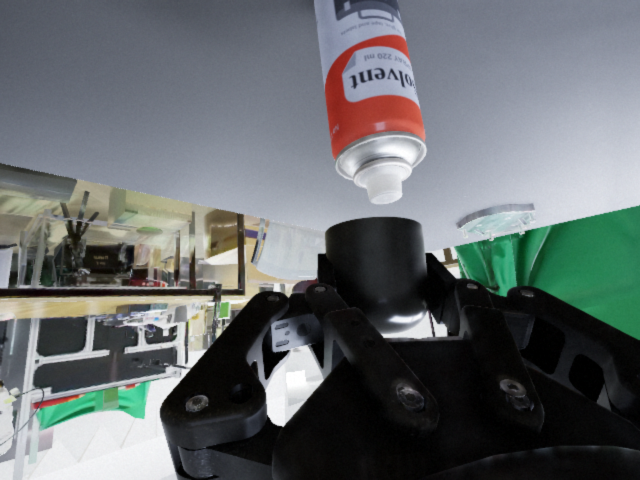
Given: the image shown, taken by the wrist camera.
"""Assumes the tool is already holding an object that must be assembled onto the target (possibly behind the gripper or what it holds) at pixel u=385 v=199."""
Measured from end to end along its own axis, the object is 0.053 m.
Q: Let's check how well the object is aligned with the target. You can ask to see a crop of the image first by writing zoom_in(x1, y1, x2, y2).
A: zoom_in(270, 140, 500, 370)
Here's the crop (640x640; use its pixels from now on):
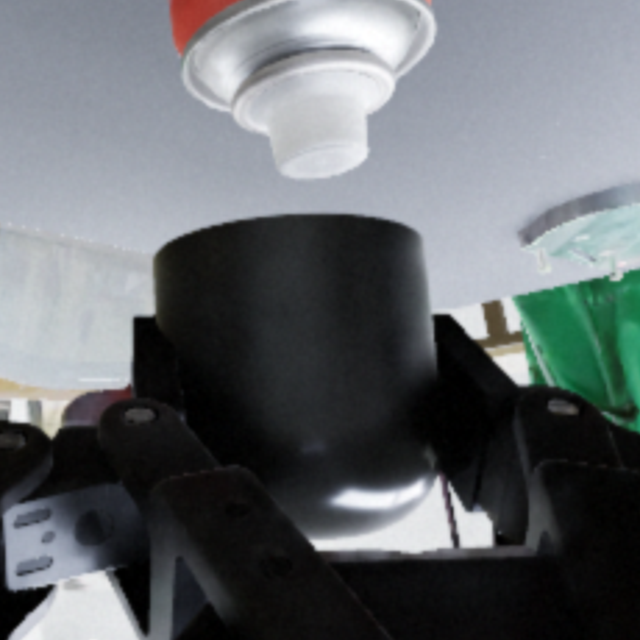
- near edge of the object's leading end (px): (274, 214)
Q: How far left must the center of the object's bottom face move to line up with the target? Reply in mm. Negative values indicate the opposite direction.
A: -10
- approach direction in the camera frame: [-0.10, -0.96, 0.25]
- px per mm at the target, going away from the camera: 1.8
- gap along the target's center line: 17 mm
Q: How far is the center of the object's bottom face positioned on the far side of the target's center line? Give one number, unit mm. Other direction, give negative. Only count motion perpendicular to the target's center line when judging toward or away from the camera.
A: +3
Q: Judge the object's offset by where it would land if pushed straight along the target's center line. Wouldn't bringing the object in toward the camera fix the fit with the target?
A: Yes
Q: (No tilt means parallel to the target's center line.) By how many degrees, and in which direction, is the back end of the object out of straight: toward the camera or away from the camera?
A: 2°, toward the camera
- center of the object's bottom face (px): (285, 256)
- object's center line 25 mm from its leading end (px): (293, 383)
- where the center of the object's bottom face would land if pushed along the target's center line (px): (273, 177)
